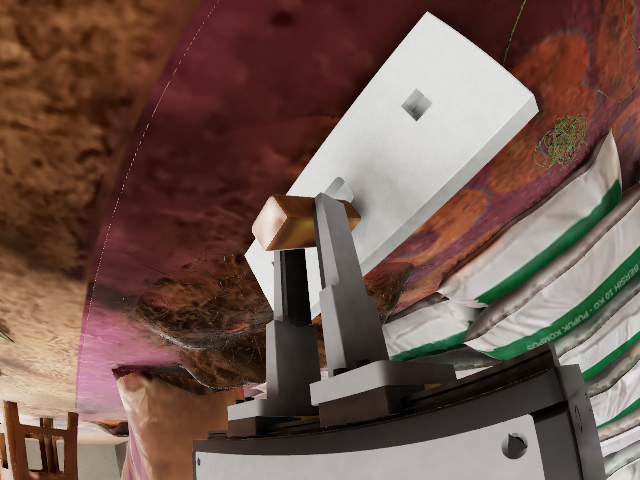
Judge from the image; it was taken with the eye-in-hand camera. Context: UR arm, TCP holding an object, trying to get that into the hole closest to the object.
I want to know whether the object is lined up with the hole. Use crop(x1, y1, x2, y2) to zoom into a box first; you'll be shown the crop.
crop(230, 90, 430, 290)
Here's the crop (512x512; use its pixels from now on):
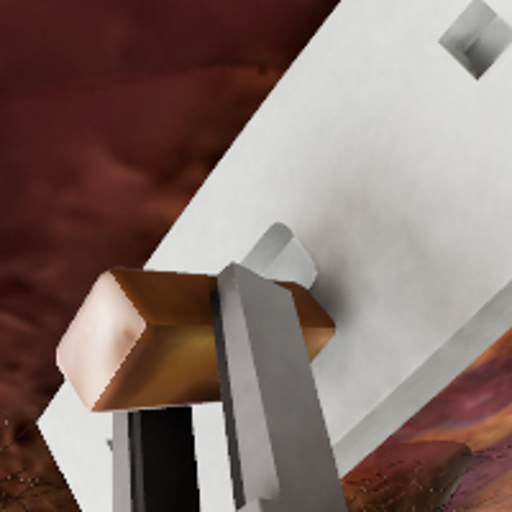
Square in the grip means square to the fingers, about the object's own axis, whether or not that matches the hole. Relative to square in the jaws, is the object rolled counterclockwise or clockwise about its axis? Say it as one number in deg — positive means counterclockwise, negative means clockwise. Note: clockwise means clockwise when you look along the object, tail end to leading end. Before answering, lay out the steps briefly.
Across its leading end, its midline runs from [276, 316] to [314, 363]
Square in the fingers, that would run from [280, 312] to [309, 368]
So it's rolled about 13° counterclockwise
Answer: 13
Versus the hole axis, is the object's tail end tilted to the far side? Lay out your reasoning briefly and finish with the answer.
Leading end at [294, 339]
50 mm back along its center line: [109, 342]
If it were straight, that would be at [103, 362]
The difference has a component of 7.4 px to the near side
At about 3.83 px/mm, that's 7.4 / 3.83 = 1.9 mm
Its tail end leans asin(1.9 / 50) = 2° that way, so its leading end points to the far side
Answer: No
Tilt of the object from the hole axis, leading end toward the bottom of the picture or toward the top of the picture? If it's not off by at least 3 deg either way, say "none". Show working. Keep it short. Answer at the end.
Leading end at [294, 339]
50 mm back along its center line: [109, 342]
If it were straight, that would be at [103, 362]
The difference has a component of 20.1 px toward the top of the picture
At about 6.19 px/mm, that's 20.1 / 6.19 = 3.2 mm
Its tail end leans asin(3.2 / 50) = 4° that way, so its leading end points toward the bottom of the picture
Answer: Down
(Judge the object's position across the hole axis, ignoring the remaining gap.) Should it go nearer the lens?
No
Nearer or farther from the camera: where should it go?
farther
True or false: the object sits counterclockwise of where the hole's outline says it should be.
True.
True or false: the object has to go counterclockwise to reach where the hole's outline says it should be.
False.
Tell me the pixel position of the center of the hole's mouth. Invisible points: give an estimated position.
[268, 280]
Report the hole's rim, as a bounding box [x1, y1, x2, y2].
[220, 214, 322, 344]
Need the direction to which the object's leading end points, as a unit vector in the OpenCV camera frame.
[0.65, -0.05, 0.76]
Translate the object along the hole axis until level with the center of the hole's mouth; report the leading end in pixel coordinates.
[302, 339]
